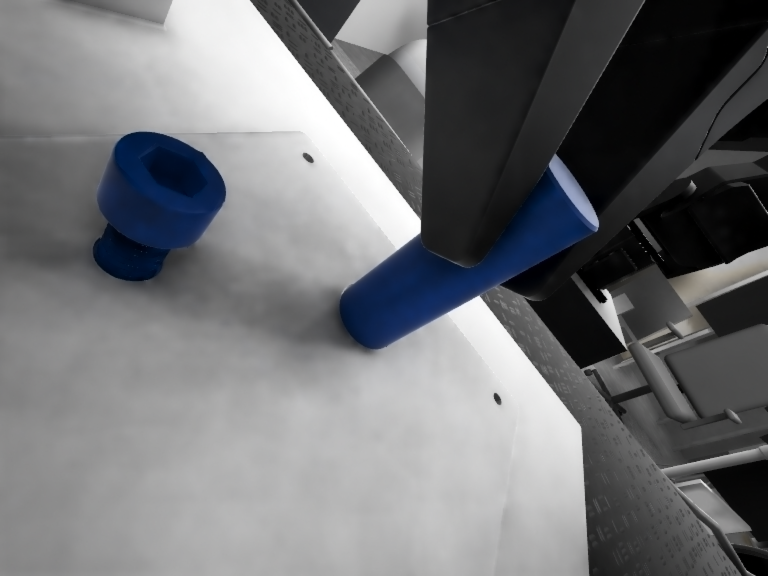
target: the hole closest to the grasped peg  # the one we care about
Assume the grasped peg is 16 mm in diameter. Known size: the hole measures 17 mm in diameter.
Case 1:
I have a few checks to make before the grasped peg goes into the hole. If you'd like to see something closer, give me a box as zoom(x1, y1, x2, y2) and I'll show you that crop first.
zoom(220, 110, 650, 540)
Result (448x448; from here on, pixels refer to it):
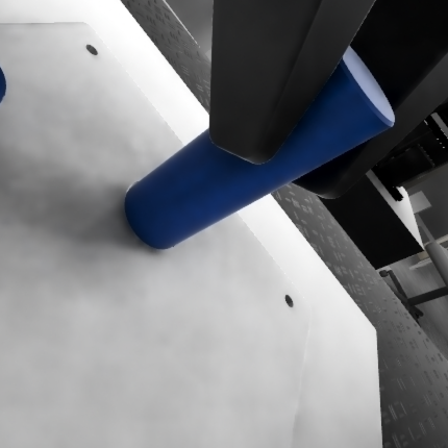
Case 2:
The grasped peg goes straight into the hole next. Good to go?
No. Tilt the grasped peg's tail end 5 degrees further from the camera, pivoting on its leading end. Shift the grasped peg 4 mm further from the camera. Then guide it straight in.
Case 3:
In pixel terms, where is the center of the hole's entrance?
[155, 213]
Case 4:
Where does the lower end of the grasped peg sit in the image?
[152, 216]
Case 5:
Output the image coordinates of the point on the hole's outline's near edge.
[135, 227]
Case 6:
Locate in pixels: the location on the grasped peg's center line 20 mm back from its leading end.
[218, 173]
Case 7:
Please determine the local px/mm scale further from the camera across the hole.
2.6
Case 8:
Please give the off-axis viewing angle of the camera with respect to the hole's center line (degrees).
53
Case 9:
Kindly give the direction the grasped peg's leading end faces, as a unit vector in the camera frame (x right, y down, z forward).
[-0.65, 0.45, 0.61]
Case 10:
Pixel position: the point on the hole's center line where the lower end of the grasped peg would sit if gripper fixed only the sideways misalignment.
[160, 210]
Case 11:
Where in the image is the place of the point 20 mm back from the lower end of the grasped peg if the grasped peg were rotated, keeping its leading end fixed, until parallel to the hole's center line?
[219, 168]
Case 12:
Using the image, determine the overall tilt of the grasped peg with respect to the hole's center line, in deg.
5
